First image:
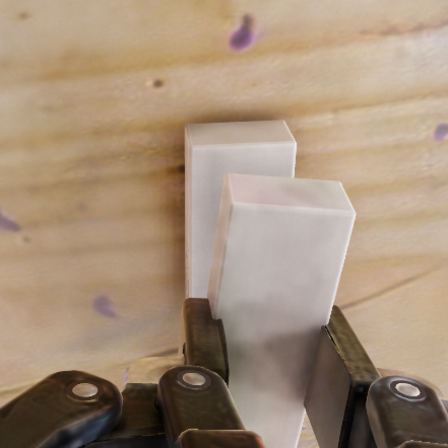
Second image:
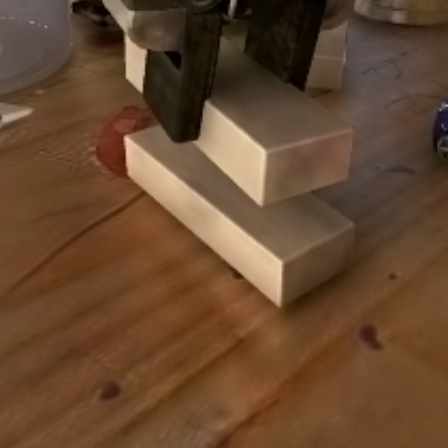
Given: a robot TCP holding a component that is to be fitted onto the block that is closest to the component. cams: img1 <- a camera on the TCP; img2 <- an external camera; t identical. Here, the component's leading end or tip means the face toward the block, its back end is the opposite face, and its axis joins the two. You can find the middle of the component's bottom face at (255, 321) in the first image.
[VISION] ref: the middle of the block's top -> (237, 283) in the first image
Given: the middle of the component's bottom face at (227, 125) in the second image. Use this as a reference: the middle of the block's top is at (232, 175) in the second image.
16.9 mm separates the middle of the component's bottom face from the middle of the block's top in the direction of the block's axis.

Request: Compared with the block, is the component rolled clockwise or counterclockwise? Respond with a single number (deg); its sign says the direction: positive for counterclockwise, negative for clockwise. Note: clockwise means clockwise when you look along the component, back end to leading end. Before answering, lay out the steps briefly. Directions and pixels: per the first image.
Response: Across its leading end, its midline runs from (203, 318) to (307, 325)
Matched to the block, that would run from (202, 322) to (307, 320)
So it's rolled about 6° clockwise
Answer: -6
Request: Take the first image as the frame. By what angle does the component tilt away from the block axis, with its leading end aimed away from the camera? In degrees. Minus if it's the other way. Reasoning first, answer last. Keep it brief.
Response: If it were straight, the component would be seen about 38° from end-on
It's seen about 37° from end-on
Its back end leans 38 - 37 = 1° toward the camera, so its leading end points away from the camera
Answer: +1
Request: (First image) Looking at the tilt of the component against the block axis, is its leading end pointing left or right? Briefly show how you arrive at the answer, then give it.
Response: Leading end at (255, 321)
10 mm back along its center line: (260, 348)
If it were straight, that would be at (262, 348)
The difference has a component of 2.0 px left
At about 4.52 px/mm, that's 2.0 / 4.52 = 0.4 mm
Its back end leans asin(0.4 / 10) = 2° that way, so its leading end points right
Answer: right
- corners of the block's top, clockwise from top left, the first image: (187, 147), (299, 142), (277, 393), (188, 397)
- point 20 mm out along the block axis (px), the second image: (232, 113)
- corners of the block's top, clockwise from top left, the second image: (121, 134), (197, 112), (357, 221), (280, 263)
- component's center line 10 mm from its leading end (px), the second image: (228, 91)
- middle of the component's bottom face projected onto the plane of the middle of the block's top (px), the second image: (227, 178)
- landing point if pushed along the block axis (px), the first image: (244, 282)
